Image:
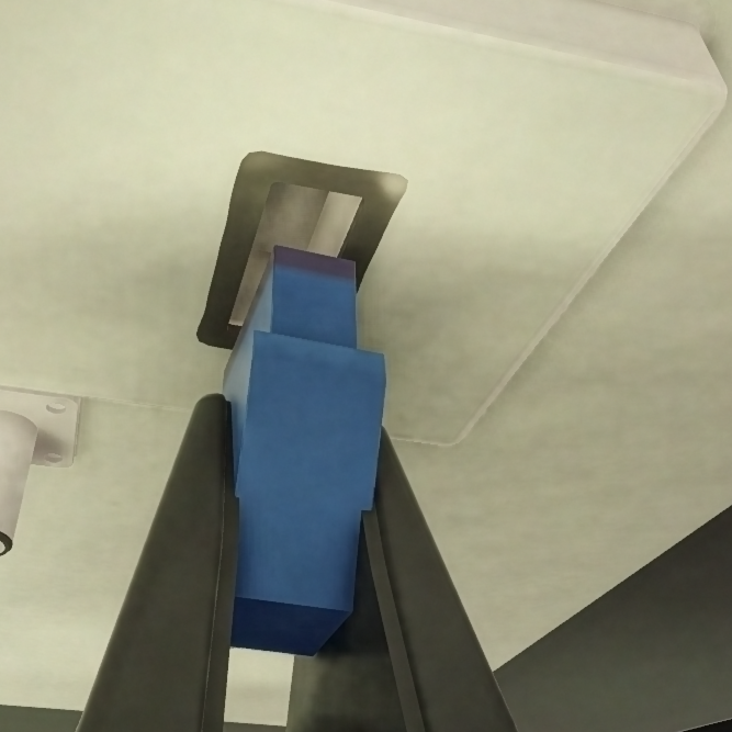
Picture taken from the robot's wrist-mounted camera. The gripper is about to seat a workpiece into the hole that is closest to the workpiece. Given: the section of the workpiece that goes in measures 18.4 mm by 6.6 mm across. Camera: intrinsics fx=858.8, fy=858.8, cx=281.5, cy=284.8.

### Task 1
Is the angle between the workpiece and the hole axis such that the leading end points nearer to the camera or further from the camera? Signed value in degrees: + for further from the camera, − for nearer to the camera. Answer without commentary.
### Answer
-0.4
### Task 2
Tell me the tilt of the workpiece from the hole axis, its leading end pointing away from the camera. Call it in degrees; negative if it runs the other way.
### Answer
-0.4
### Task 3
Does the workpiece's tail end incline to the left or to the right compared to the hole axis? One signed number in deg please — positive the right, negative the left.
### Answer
-0.9
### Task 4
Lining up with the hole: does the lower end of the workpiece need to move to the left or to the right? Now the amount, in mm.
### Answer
0 mm
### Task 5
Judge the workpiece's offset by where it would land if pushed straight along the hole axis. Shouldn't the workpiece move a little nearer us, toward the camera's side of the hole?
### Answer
Yes
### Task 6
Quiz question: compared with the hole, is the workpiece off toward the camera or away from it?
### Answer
Away from it
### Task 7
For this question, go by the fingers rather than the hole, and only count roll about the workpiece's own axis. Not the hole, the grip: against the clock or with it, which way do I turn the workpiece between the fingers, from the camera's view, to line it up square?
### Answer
against
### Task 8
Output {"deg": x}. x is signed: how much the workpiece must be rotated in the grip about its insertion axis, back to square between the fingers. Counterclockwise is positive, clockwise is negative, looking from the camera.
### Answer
{"deg": 2.3}
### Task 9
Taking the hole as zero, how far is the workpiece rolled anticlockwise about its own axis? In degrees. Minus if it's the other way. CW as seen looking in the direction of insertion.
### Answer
-2.1
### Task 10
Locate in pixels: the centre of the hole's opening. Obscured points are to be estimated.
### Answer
(289, 271)
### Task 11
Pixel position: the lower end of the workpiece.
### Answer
(284, 321)
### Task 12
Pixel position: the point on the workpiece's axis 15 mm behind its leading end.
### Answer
(278, 481)
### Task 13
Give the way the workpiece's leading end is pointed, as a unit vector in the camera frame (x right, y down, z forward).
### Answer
[0.03, -0.77, 0.64]
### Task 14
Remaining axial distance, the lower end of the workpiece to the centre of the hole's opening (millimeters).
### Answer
2 mm
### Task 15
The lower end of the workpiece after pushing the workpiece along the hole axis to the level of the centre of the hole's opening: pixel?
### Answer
(284, 302)
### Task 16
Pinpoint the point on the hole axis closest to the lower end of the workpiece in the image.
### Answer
(289, 290)
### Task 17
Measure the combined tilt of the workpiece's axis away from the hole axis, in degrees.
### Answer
1.0
